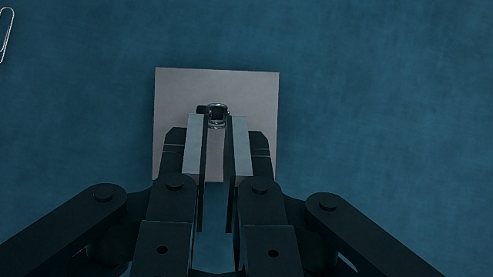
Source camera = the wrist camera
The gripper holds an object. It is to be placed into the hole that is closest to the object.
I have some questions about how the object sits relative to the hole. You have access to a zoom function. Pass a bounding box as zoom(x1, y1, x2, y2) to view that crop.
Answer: zoom(160, 70, 260, 170)
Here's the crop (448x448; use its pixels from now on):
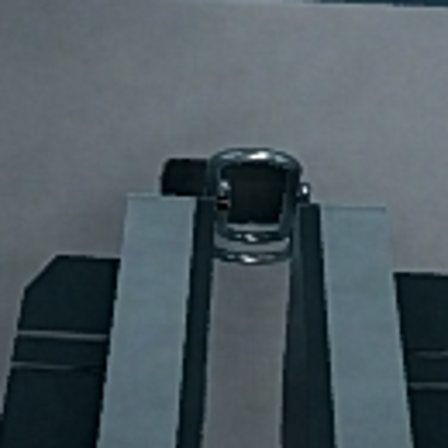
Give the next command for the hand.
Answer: Swing the object's tail end 18 degrees down in the image, pivoting on its leading end. Move the object 5.5 mm up in the image. Then push it straight in.
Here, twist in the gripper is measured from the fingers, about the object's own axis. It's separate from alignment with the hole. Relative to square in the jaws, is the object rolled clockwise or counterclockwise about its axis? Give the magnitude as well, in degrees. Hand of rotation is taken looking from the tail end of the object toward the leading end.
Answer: 0 degrees
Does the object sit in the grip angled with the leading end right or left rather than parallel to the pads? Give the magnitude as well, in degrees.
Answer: 0 degrees
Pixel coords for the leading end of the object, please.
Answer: [248, 260]
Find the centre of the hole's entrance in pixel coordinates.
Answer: [229, 192]
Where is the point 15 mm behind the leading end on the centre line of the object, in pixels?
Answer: [254, 207]
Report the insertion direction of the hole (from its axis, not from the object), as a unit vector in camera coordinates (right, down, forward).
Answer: [-0.07, -0.05, 1.00]
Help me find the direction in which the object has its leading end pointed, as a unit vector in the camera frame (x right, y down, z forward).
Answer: [-0.08, 0.25, 0.96]
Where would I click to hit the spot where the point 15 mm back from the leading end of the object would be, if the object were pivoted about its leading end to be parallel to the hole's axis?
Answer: [252, 266]
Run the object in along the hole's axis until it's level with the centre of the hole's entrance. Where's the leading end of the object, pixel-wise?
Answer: [244, 252]
